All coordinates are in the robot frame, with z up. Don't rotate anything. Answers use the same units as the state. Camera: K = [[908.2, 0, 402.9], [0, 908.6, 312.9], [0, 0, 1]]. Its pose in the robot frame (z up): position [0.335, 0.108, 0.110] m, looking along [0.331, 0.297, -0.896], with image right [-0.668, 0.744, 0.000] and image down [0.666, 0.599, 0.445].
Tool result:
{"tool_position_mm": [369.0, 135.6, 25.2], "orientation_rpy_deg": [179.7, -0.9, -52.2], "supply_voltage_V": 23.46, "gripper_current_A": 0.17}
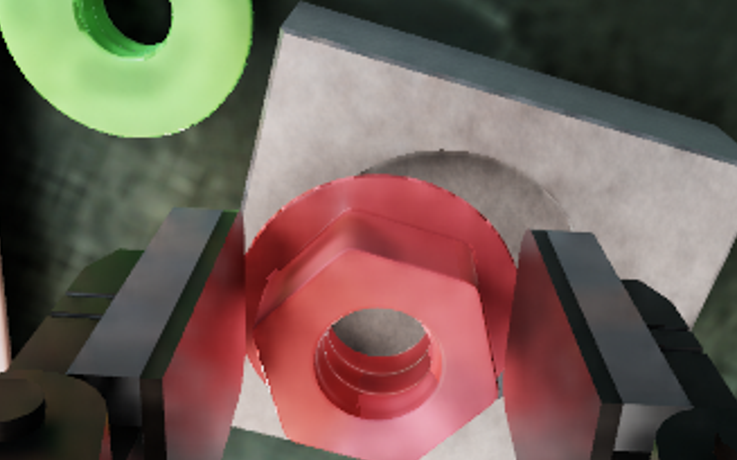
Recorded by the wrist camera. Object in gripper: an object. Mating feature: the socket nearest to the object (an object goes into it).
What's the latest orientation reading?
[179.7, -0.9, -52.2]
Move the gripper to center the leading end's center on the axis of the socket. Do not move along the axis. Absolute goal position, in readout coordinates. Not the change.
[367.9, 145.0, 25.2]
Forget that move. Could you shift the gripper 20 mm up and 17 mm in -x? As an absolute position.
[352.0, 135.6, 45.2]
